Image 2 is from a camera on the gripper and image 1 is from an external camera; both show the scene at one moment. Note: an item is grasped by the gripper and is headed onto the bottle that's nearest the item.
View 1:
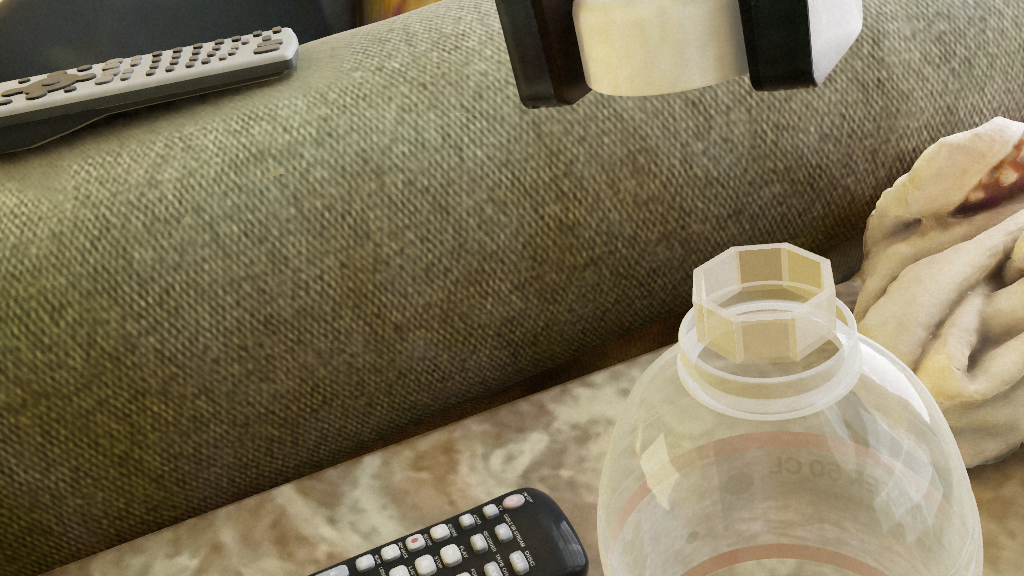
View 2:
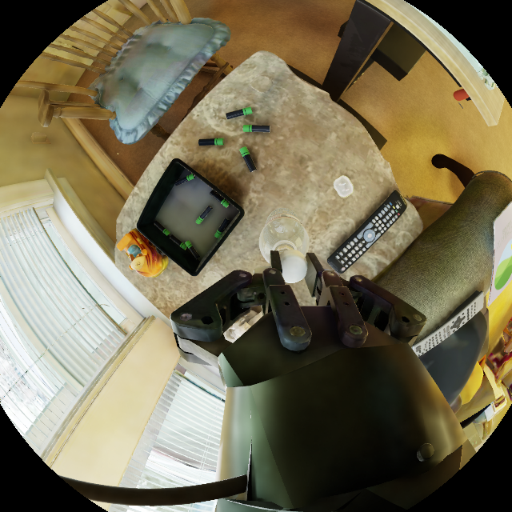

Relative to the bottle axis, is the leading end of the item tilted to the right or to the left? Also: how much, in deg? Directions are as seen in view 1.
right, 4°
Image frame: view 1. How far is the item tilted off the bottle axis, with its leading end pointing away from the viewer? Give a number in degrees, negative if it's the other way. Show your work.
If it were straight, the item would be seen about 70° from end-on
It's seen about 74° from end-on
Its tail end leans 74 - 70 = 4° away from the viewer, so its leading end points toward the viewer
Final answer: -4
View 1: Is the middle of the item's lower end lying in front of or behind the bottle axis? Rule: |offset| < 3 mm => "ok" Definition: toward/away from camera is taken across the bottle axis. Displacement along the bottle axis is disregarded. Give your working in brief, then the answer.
View 1: leading end at (692, 56), bottle at (761, 279)
View 2: leading end at (290, 264), bottle at (284, 257)
Let g be the gap along the axis, d the offset away from view 1's camera, and s the offset to the right in view 1
s ≈ -6.5 mm
In view 1 it looks 28.1 mm out along the axis: 0.83 g + 0.56 d + 0.02 s = 28.1
In view 2 it looks 6.3 mm out along the axis: 0.34 g + 0.91 d + 0.23 s = 6.3
Solving: g = 37.7 mm, d = -5.5 mm
Final answer: in front
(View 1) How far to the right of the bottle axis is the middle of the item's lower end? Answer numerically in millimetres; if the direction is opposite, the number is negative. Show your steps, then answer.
Leading end at (692, 56), bottle at (761, 279)
Gap along the axis ≈ 37.8 mm
Pushed straight on, it lands at (718, 305)
Its miss has a component of 45.5 px to the left
Scale that way ≈ 7.01 px/mm
Offset = 45.5 / 7.01 = 6.5 mm
Final answer: -6.5
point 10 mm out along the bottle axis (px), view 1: (757, 221)
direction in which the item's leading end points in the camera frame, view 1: [0.26, 0.86, 0.44]
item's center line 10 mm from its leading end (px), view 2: (292, 269)
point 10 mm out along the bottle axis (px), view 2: (285, 260)
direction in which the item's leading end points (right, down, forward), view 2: [0.02, -0.39, 0.92]
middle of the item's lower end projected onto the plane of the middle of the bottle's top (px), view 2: (289, 250)
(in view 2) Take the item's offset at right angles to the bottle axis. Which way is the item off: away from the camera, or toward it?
toward
